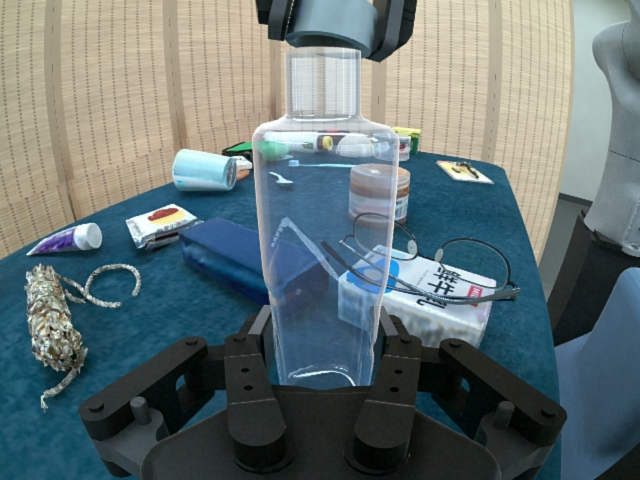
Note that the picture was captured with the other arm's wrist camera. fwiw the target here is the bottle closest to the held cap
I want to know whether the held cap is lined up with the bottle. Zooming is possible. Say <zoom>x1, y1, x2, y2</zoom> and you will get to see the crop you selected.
<zoom>240, 0, 390, 150</zoom>
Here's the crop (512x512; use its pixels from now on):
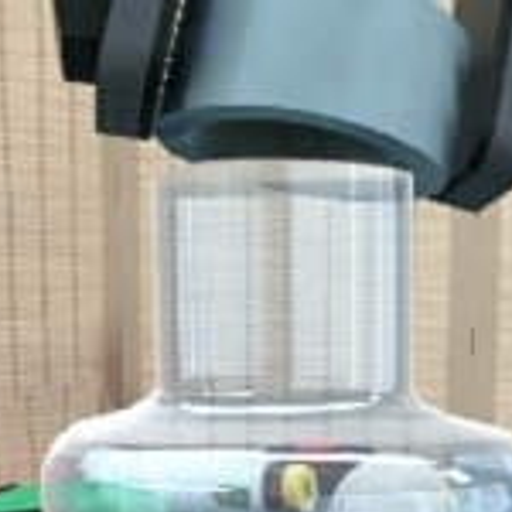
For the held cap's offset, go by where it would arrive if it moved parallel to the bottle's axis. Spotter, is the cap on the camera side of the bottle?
No
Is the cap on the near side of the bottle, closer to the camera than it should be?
No
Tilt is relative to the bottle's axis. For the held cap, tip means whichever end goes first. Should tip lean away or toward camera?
away
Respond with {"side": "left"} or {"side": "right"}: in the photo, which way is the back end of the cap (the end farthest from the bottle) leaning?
{"side": "right"}
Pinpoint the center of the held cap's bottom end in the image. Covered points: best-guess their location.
(299, 157)
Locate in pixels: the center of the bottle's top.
(278, 179)
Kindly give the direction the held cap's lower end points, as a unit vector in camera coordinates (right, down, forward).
[-0.19, 0.92, 0.33]
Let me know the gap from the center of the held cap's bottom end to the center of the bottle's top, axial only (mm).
5
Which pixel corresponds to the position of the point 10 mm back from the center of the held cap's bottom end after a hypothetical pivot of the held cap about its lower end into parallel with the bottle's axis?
(298, 77)
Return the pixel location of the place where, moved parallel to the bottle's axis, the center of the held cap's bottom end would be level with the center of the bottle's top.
(299, 197)
